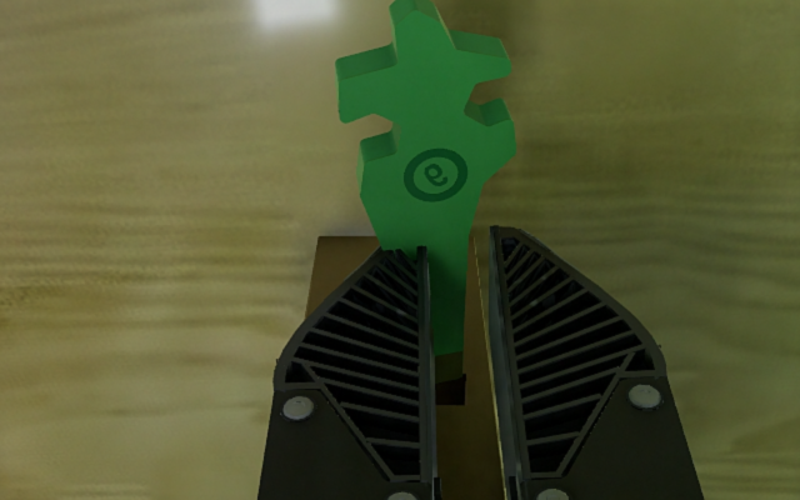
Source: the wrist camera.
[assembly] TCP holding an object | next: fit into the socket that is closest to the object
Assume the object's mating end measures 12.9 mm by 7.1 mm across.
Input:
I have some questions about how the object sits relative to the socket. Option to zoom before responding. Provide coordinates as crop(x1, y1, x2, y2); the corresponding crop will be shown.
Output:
crop(210, 120, 530, 440)
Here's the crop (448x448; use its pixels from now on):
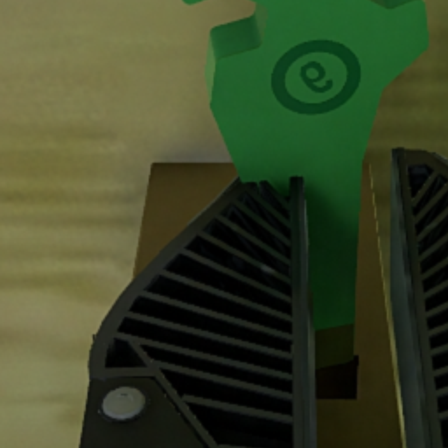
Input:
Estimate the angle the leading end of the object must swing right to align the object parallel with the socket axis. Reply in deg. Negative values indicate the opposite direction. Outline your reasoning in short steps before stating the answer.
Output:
Leading end at [305, 356]
50 mm back along its center line: [302, 87]
If it were straight, that would be at [310, 55]
The difference has a component of 7.4 px left
At about 7.71 px/mm, that's 7.4 / 7.71 = 1.0 mm
Its tail end leans asin(1.0 / 50) = 1° that way, so its leading end points right
Final answer: -1
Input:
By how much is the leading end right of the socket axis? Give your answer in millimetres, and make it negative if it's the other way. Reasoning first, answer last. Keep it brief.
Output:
Leading end at [305, 356], socket at [306, 376]
Gap along the axis ≈ 4.4 mm
Pushed straight in, it lands at [304, 379]
Its miss has a component of 1.2 px left
Scale that way ≈ 6.52 px/mm
Offset = 1.2 / 6.52 = 0.2 mm
Final answer: -0.2
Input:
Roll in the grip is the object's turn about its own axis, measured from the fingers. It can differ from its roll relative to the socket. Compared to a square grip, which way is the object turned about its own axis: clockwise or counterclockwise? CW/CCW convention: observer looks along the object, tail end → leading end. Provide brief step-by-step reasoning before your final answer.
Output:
Across its leading end, its midline runs from [265, 360] to [344, 351]
Square in the fingers, that would run from [265, 356] to [345, 355]
So it's rolled about 8° counterclockwise
Final answer: Counterclockwise
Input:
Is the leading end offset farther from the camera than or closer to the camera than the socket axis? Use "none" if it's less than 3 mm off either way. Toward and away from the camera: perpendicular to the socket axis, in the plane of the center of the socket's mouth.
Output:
none
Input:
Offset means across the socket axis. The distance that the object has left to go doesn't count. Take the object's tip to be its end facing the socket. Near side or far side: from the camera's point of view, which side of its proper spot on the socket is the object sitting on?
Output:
Near side
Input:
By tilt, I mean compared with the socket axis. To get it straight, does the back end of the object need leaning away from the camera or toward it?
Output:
Away from the camera
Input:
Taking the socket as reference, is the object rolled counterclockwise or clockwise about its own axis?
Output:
Counterclockwise
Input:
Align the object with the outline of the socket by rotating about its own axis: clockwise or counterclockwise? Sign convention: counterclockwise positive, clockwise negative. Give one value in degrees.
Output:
-8
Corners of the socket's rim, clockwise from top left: [252, 354], [358, 354], [362, 399], [251, 399]
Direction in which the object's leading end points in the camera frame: [0.03, 0.77, 0.64]
